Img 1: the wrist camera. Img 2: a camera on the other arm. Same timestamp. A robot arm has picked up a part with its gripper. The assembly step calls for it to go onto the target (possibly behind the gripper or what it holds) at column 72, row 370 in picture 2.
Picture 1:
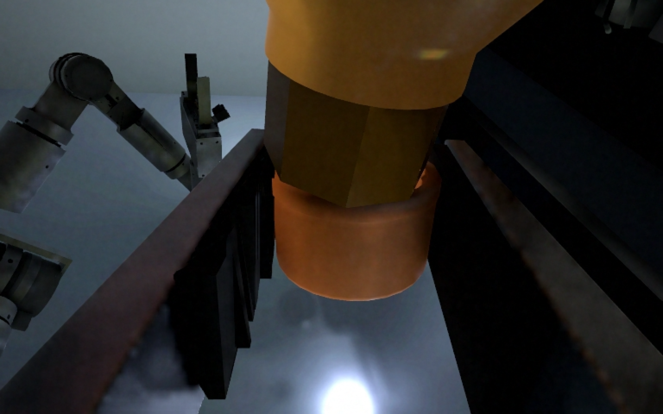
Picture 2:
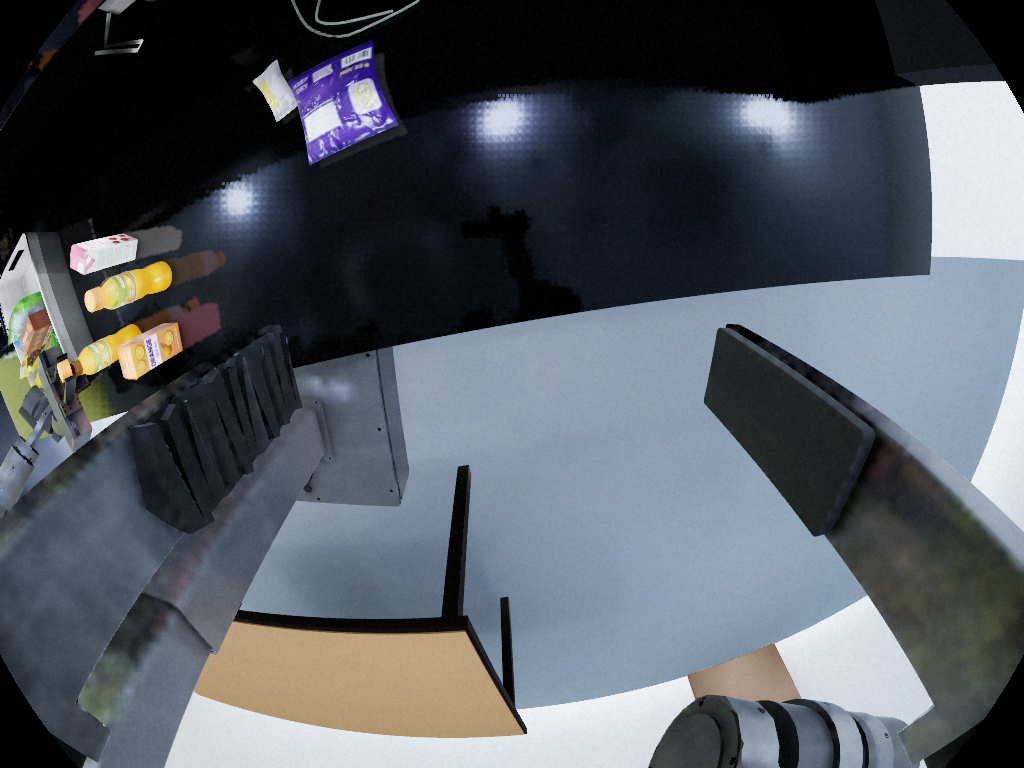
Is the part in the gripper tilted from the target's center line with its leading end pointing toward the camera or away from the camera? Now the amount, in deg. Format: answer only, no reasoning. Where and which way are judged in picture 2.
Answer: 17° toward
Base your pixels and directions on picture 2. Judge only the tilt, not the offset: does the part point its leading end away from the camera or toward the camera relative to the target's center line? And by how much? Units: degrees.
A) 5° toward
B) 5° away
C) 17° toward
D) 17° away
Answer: C
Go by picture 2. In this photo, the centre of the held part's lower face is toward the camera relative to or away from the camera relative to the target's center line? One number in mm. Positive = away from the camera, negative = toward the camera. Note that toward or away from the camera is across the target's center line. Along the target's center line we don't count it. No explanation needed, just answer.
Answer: -5.9
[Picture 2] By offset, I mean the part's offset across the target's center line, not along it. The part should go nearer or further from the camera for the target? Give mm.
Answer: Further, 5.9 mm.
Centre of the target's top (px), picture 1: [346, 155]
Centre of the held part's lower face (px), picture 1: [354, 168]
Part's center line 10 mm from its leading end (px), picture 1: [352, 217]
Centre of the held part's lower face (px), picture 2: [69, 368]
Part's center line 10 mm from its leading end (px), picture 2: [64, 371]
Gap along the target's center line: 7.0 mm
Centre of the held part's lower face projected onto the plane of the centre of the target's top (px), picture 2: [72, 366]
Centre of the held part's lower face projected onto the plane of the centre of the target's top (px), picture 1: [363, 135]
